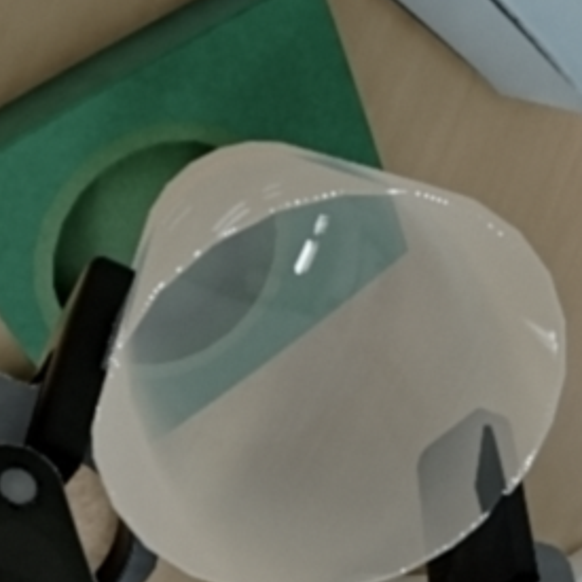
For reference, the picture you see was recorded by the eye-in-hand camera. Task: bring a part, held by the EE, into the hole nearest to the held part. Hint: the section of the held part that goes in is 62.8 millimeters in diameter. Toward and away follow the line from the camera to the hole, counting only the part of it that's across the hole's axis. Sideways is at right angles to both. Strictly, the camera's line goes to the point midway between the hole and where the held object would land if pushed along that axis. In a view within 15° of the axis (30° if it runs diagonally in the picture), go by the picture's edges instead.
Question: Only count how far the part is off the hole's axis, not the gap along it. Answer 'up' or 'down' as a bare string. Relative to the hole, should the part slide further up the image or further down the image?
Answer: down

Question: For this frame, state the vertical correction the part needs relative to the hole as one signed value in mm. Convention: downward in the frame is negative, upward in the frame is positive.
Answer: -14.9 mm

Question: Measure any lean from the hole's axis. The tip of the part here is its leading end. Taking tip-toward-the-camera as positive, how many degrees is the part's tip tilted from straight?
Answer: -19.4 degrees

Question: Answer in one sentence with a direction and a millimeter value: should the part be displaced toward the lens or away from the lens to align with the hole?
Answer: It should be displaced 8.1 mm toward the lens.
